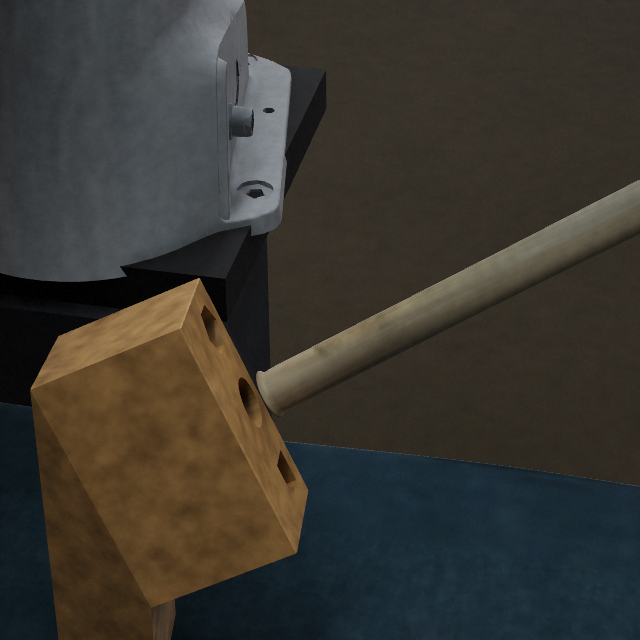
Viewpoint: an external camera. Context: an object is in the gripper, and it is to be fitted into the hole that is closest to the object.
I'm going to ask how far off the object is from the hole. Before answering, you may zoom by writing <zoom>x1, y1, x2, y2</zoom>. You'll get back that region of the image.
<zoom>220, 230, 480, 490</zoom>
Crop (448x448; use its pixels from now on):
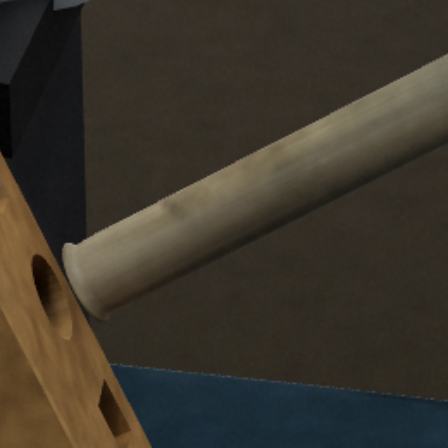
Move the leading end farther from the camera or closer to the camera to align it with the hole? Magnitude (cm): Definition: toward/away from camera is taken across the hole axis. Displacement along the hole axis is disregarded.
closer, 0.06 cm
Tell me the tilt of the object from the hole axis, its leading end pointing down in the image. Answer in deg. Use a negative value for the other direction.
5
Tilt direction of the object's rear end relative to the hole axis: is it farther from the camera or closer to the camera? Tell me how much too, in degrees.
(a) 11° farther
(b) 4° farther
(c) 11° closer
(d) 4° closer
d
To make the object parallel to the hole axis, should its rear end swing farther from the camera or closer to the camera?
farther
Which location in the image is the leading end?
(85, 282)
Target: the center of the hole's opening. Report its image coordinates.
(52, 296)
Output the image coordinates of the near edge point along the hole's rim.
(40, 301)
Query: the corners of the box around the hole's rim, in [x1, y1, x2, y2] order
[31, 253, 72, 339]
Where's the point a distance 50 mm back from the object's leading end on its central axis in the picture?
(310, 169)
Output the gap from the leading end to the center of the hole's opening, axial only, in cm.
0.71 cm
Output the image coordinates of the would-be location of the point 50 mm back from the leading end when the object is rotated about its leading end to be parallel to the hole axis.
(323, 188)
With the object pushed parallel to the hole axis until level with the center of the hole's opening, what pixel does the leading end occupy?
(52, 295)
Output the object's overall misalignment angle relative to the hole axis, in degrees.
6°
